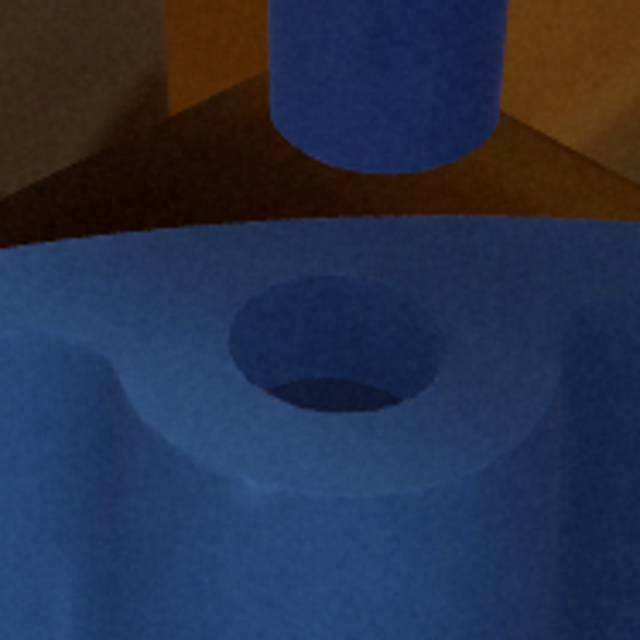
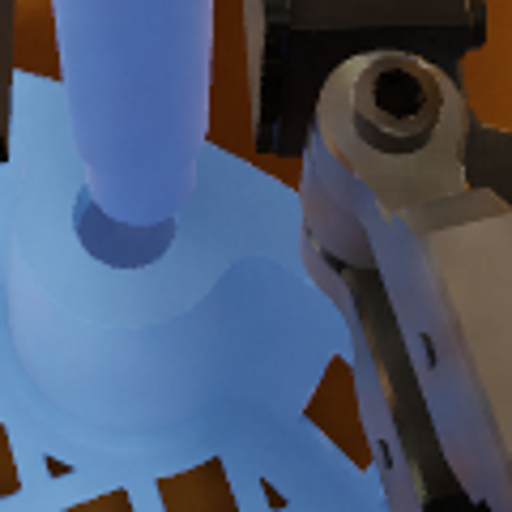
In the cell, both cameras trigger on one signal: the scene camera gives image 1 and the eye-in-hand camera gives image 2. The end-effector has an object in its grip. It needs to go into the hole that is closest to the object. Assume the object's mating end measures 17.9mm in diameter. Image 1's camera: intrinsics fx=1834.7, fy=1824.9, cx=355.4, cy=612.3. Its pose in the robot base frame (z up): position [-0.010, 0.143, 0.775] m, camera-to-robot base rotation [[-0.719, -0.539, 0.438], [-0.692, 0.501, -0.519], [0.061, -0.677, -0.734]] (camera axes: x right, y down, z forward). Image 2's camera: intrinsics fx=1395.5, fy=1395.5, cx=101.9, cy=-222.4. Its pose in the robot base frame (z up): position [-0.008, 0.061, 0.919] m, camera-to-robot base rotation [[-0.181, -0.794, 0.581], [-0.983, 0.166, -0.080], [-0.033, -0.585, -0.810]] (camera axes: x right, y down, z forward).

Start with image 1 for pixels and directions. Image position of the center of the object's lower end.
[384, 121]

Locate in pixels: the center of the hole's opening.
[337, 341]

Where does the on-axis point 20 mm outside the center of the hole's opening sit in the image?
[350, 142]

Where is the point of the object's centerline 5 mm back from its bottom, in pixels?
[386, 62]

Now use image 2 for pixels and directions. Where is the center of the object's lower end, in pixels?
[140, 174]

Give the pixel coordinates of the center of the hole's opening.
[126, 214]

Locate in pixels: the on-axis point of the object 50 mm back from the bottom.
[134, 21]

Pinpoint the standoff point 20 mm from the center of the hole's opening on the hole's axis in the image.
[124, 174]

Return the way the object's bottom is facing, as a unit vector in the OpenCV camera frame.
[0.04, 0.64, 0.77]

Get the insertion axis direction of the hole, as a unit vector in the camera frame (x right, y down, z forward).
[0.03, 0.59, 0.81]

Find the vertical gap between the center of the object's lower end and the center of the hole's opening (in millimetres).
21.3 mm

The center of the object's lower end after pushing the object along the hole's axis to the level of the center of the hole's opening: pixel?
[142, 217]

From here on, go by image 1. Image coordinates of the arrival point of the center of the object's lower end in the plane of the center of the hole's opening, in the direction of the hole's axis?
[366, 334]

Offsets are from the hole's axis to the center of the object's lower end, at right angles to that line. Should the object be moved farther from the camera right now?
No

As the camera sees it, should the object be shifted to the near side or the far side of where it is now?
the near side

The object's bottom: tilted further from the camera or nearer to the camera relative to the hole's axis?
nearer

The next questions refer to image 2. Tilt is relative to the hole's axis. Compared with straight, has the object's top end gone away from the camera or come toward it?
Away

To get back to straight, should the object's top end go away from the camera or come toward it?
Toward

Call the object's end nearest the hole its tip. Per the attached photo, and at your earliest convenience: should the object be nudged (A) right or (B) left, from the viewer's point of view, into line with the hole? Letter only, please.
B
